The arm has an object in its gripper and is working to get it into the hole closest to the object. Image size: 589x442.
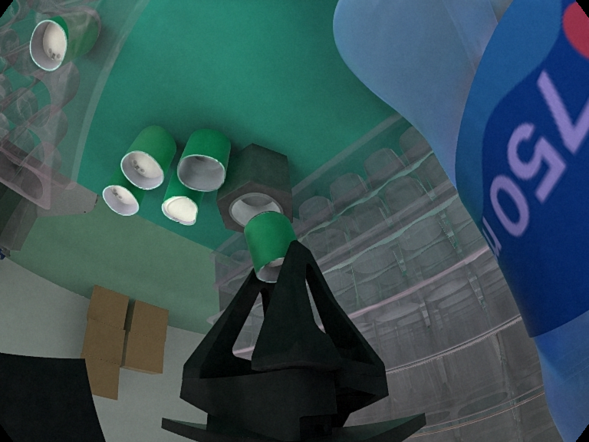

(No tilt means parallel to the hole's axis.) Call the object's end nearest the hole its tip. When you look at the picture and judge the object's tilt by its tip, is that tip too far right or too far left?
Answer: The tip is too far left.
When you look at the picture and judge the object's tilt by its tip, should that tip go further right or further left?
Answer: The tip should go further right.
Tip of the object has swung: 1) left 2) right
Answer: 1
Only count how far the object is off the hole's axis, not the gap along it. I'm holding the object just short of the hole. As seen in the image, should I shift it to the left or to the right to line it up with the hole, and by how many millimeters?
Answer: To the left, 6 mm
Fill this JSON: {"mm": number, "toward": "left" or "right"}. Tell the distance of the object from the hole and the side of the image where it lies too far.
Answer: {"mm": 6, "toward": "right"}
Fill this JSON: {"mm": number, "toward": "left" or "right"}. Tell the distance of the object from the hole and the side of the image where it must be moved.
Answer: {"mm": 6, "toward": "left"}
